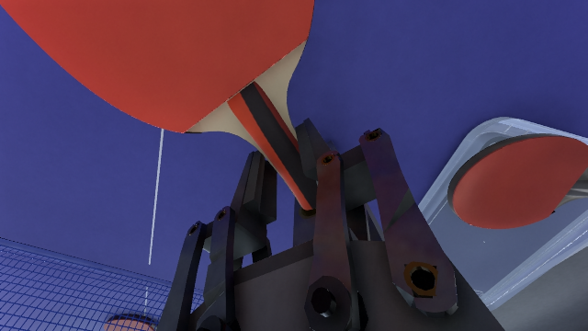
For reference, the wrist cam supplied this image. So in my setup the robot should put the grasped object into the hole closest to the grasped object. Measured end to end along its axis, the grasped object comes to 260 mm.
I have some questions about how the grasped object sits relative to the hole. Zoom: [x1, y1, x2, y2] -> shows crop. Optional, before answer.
[200, 80, 390, 270]
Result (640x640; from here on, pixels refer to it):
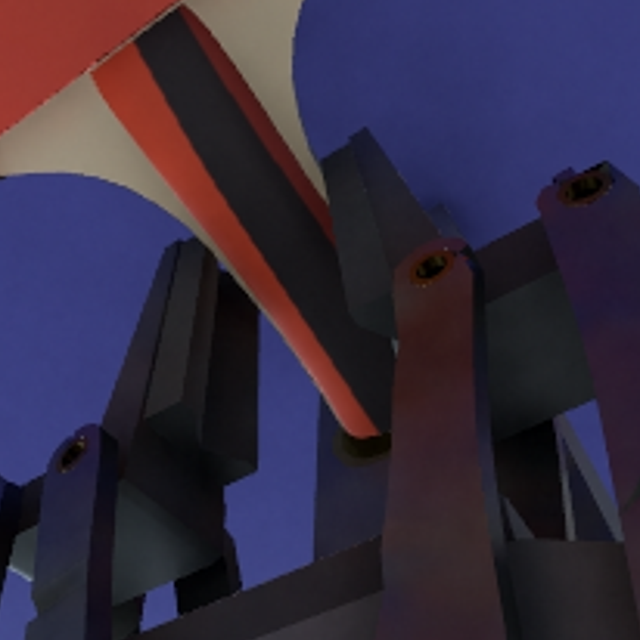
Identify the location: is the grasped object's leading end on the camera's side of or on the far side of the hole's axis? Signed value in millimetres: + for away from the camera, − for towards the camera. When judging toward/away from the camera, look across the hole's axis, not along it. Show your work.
Leading end at (400, 394), hole at (400, 410)
Gap along the axis ≈ 4.8 mm
Pushed straight in, it lands at (410, 406)
Its miss has a component of 3.1 px towards the camera
Scale that way ≈ 2.18 px/mm
Offset = 3.1 / 2.18 = 1.4 mm
Answer: -1.4
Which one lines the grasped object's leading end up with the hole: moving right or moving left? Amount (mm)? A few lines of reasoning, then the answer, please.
Leading end at (400, 394), hole at (400, 410)
Gap along the axis ≈ 4.8 mm
Pushed straight in, it lands at (410, 406)
Its miss has a component of 10.5 px right
Scale that way ≈ 3.79 px/mm
Offset = 10.5 / 3.79 = 2.8 mm
Answer: left, 2.8 mm
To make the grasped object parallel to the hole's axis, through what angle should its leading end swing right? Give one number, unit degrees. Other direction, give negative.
1
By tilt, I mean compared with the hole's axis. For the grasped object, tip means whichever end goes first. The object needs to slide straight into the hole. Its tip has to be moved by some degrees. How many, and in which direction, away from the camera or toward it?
4 degrees, toward the camera.
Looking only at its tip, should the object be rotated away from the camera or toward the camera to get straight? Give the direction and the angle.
Toward the camera, 4°
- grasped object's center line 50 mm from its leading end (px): (293, 248)
